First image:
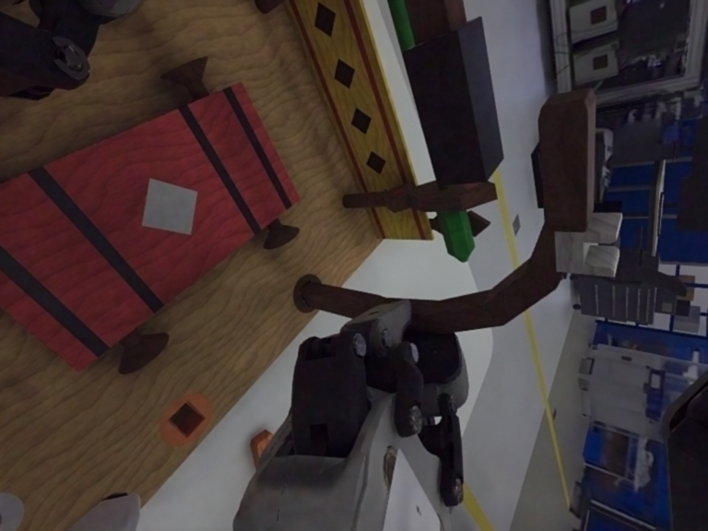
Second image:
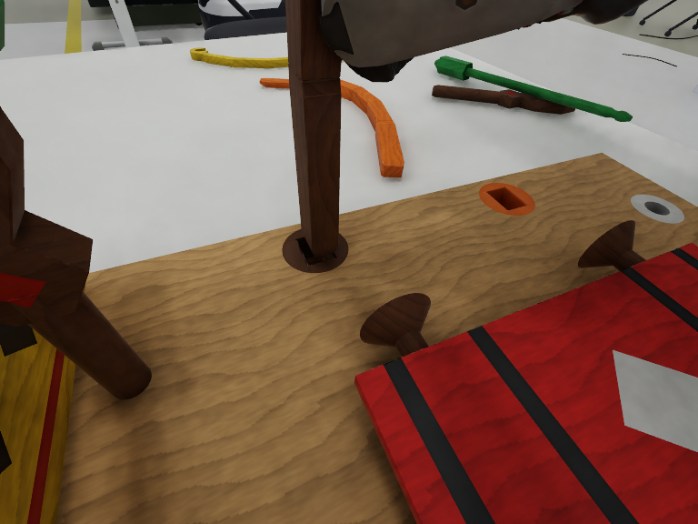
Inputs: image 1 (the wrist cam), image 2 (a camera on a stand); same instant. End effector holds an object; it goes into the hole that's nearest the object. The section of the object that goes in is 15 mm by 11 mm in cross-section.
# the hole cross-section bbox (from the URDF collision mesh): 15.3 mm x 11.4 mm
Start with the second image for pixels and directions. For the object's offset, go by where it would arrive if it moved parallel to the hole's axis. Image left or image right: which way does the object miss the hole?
Image right
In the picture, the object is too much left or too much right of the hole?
Too much right
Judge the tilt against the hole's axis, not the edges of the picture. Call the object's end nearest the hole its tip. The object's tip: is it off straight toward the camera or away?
Toward, by 2°.
